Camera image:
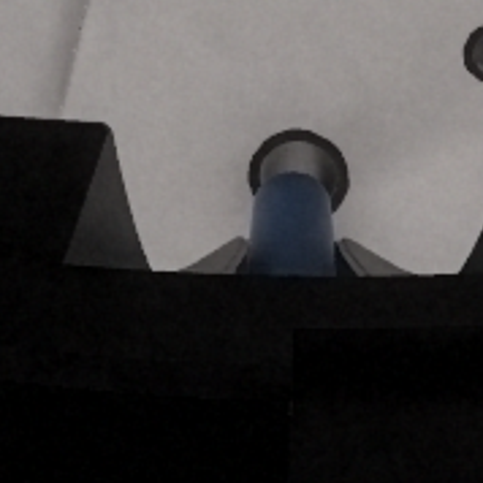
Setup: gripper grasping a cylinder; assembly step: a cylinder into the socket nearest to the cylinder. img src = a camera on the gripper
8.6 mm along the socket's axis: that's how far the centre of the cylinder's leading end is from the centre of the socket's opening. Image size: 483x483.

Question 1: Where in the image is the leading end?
(291, 206)
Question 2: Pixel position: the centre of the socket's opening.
(298, 178)
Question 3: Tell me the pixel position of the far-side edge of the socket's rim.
(286, 213)
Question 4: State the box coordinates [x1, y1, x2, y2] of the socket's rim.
[259, 141, 338, 214]
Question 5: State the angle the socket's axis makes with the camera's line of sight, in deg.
19.7°
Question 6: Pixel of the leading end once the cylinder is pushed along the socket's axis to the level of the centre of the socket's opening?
(296, 193)
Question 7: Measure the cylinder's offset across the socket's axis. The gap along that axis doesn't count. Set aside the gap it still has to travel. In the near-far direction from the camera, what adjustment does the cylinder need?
Move it nearer the camera.
